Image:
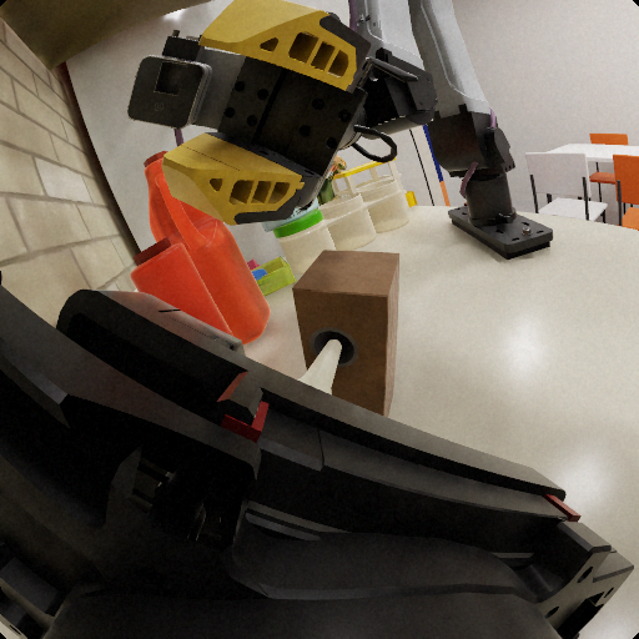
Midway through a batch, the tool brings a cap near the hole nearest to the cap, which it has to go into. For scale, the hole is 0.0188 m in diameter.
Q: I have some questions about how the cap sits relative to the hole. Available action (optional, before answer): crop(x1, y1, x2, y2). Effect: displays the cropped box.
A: crop(290, 290, 420, 420)
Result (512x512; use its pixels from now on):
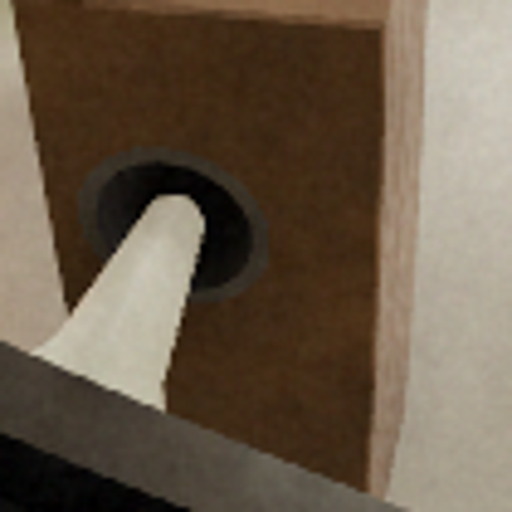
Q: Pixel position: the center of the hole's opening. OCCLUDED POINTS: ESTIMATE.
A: (172, 229)
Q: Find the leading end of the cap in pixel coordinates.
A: (183, 203)
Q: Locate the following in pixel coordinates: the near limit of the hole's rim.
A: (198, 172)
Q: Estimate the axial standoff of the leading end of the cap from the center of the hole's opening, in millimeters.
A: 1
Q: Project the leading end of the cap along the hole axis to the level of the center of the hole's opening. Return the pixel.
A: (184, 200)
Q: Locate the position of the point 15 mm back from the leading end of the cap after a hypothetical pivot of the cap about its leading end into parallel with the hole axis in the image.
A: (142, 292)
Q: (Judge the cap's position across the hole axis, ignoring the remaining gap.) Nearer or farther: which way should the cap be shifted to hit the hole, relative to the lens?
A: Farther
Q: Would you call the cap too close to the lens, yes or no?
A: Yes
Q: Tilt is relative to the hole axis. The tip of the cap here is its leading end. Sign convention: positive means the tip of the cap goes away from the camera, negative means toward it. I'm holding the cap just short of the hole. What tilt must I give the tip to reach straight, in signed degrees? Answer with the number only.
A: 13
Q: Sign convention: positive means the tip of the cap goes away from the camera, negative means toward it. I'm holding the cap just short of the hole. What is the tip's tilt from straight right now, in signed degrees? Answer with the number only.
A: -13
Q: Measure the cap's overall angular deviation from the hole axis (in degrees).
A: 13
